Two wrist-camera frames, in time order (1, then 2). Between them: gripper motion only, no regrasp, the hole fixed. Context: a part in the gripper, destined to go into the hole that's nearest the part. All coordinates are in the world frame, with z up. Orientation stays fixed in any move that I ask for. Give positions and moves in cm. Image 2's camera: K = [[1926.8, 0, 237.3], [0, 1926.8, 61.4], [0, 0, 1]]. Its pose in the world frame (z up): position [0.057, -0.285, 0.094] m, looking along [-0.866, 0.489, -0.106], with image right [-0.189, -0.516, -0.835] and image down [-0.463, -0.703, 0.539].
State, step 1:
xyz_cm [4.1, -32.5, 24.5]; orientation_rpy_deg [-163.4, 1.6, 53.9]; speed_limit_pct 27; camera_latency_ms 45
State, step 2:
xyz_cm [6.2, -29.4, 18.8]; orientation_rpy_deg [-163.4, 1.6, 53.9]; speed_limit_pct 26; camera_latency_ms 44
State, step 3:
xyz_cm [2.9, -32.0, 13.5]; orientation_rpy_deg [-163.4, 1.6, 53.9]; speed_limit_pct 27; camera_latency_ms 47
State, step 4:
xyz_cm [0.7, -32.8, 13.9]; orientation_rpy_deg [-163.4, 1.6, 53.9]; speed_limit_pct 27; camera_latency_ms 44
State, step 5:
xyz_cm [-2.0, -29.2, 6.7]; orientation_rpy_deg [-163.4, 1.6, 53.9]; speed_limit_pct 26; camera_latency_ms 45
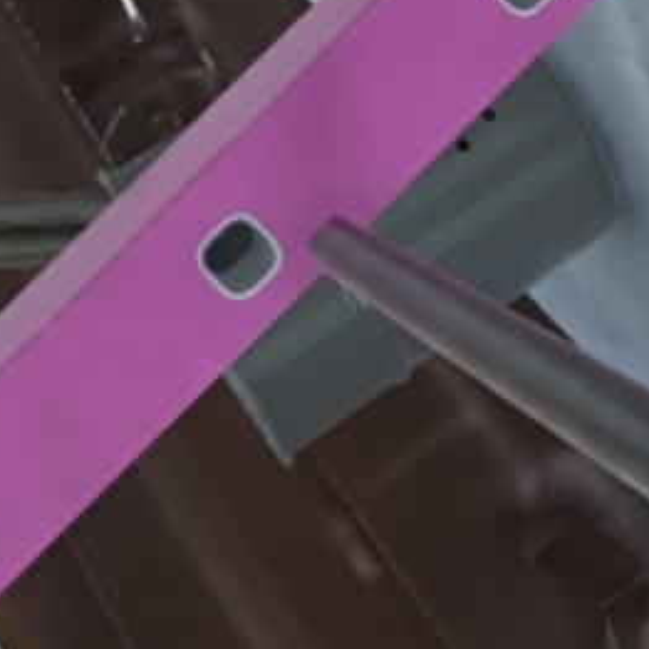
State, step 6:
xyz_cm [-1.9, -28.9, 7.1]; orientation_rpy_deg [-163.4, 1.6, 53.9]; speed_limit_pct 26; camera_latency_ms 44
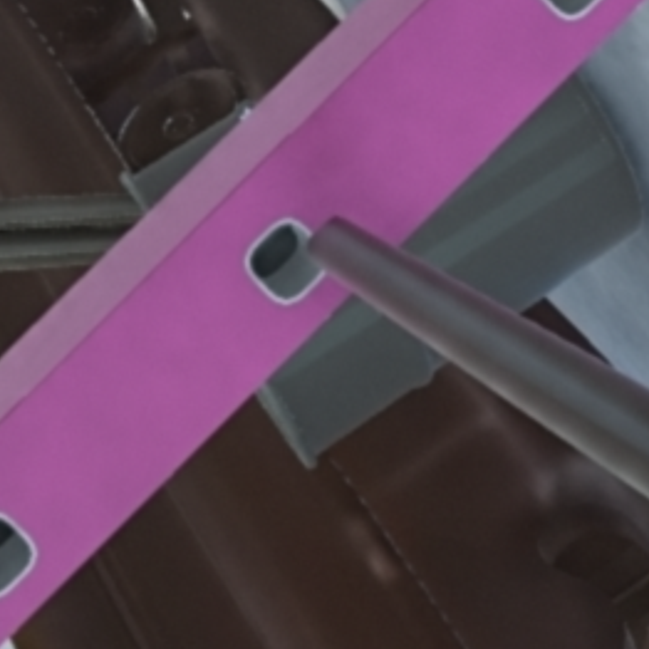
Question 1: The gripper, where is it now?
[-1.9, -28.9, 7.1]

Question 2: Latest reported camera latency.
44 ms

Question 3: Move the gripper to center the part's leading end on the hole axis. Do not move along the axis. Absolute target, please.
[-1.9, -28.9, 7.6]
